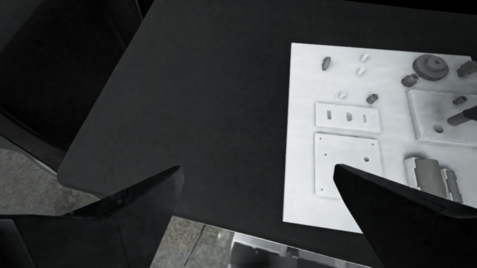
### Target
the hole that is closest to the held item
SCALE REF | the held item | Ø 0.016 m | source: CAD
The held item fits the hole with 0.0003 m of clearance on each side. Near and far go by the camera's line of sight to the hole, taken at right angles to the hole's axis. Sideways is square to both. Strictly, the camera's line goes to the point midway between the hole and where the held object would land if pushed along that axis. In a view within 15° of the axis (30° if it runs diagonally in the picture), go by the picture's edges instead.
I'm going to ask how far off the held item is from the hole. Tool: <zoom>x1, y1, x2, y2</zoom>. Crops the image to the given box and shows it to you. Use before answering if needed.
<zoom>377, 90, 477, 190</zoom>
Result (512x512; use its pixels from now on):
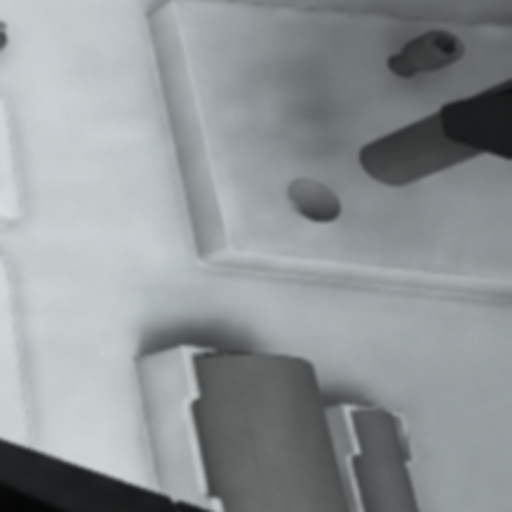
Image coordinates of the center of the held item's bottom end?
(384, 164)
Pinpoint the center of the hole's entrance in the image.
(314, 199)
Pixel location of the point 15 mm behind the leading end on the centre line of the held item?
(434, 143)
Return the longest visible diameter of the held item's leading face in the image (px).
59 px
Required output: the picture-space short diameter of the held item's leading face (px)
37 px
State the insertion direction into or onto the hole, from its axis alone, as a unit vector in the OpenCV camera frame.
[0.03, 0.36, 0.93]
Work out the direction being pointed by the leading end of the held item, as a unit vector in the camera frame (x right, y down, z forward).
[0.02, 0.39, 0.92]
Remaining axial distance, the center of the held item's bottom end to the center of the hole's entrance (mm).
24 mm
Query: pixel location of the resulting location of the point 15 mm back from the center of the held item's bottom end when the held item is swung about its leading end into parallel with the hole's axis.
(434, 144)
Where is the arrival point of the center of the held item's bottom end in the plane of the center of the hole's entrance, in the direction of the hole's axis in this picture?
(314, 193)
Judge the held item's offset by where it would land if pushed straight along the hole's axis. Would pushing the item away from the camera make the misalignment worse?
Yes
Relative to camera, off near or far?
Far
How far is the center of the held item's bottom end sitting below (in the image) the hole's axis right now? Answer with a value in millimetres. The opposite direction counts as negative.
-2
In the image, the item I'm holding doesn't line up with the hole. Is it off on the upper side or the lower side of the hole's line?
upper
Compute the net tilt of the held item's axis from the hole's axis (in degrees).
1°
